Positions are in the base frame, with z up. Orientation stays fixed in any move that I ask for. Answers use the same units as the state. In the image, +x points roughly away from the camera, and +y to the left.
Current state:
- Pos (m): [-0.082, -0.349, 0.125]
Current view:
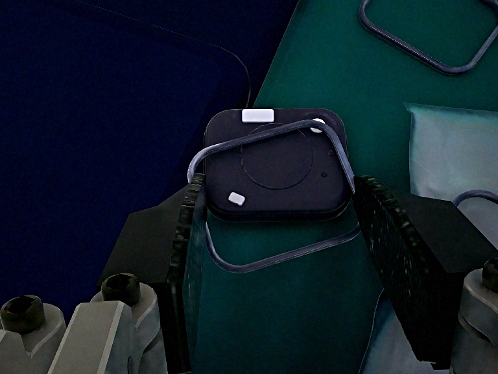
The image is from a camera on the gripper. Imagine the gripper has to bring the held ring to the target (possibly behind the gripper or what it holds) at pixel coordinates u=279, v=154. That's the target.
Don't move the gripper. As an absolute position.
[-0.082, -0.349, 0.125]
